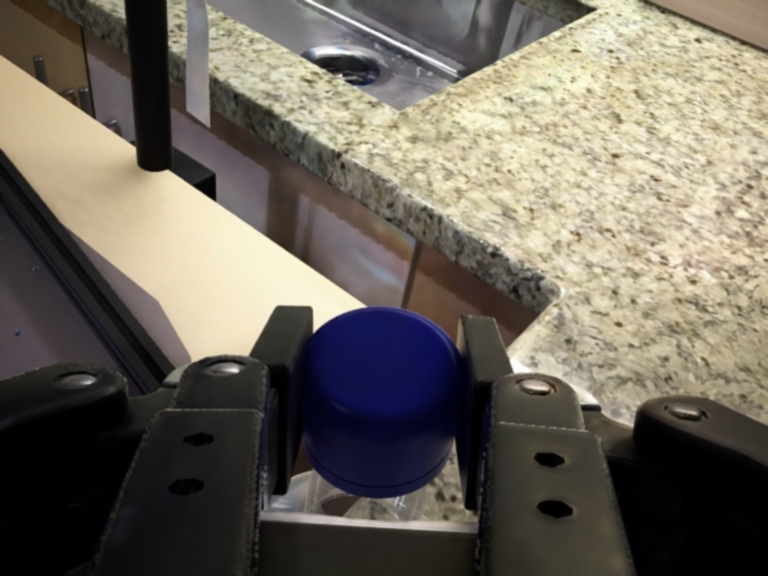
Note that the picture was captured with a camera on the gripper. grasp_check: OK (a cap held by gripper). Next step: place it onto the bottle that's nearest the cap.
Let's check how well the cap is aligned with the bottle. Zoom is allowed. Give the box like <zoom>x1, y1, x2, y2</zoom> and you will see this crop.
<zoom>230, 296, 510, 576</zoom>
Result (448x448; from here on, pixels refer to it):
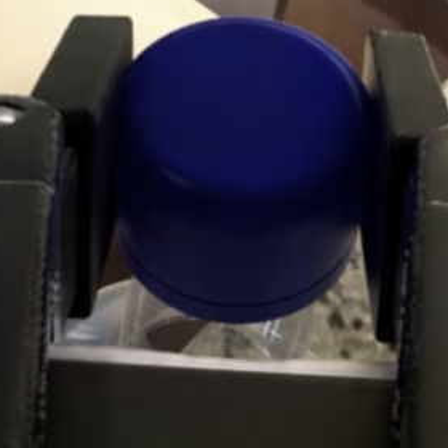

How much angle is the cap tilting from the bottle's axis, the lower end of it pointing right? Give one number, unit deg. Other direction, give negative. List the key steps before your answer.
Lower end at (236, 217)
20 mm back along its center line: (242, 112)
If it were straight, that would be at (261, 113)
The difference has a component of 18.8 px left
At about 8.93 px/mm, that's 18.8 / 8.93 = 2.1 mm
Its top leans asin(2.1 / 20) = 6° that way, so its lower end points right
Answer: 6

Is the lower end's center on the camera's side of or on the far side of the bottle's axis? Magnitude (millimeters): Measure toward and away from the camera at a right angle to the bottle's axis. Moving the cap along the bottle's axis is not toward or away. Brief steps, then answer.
Lower end at (236, 217), bottle at (220, 308)
Gap along the axis ≈ 17.2 mm
Pushed straight on, it lands at (218, 291)
Its miss has a component of 16.2 px away from the camera
Scale that way ≈ 6.61 px/mm
Offset = 16.2 / 6.61 = 2.5 mm
Answer: Far side, 2.5 mm

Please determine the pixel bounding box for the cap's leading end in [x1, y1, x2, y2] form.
[115, 123, 356, 325]

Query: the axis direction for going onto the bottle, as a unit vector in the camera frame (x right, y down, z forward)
[-0.15, 0.71, 0.69]

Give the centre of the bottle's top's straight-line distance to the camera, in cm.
16.0 cm

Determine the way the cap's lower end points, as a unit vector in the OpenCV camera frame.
[-0.04, 0.72, 0.69]

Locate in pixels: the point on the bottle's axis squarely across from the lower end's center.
(239, 234)
